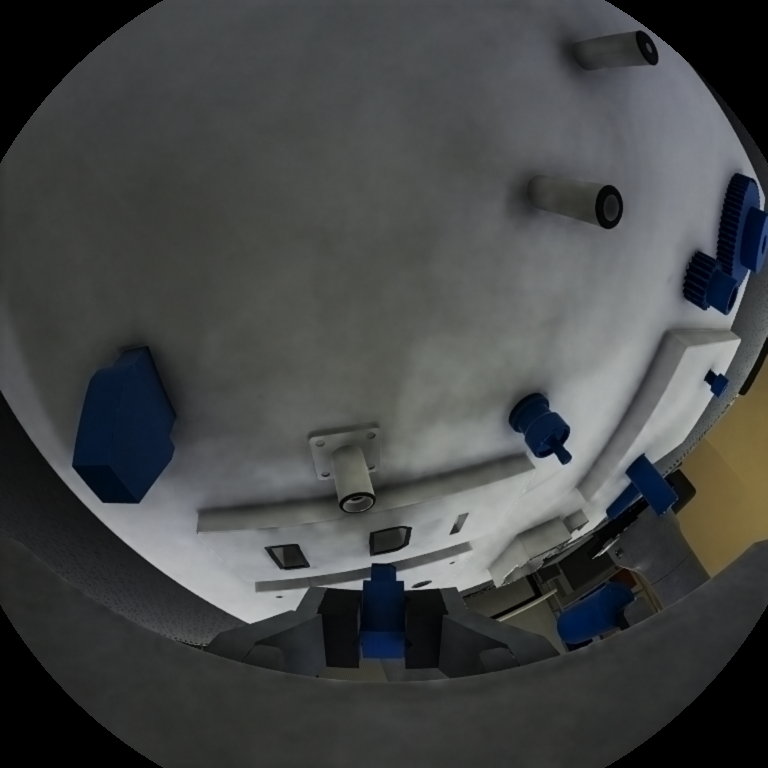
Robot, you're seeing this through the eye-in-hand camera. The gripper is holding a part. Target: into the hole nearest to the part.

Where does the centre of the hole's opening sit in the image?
(390, 541)

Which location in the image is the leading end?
(383, 578)

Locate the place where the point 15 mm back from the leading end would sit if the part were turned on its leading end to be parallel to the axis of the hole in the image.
(395, 617)

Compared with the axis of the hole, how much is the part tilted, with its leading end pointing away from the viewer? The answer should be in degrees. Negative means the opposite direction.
22

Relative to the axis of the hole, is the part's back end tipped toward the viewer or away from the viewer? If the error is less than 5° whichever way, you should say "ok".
toward

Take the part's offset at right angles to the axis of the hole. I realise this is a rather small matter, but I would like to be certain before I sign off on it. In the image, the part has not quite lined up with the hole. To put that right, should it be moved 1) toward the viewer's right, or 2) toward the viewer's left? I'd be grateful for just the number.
1

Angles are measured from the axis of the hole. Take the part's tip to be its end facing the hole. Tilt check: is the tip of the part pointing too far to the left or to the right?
right

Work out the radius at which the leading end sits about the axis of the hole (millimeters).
5.7

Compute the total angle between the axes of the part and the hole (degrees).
25
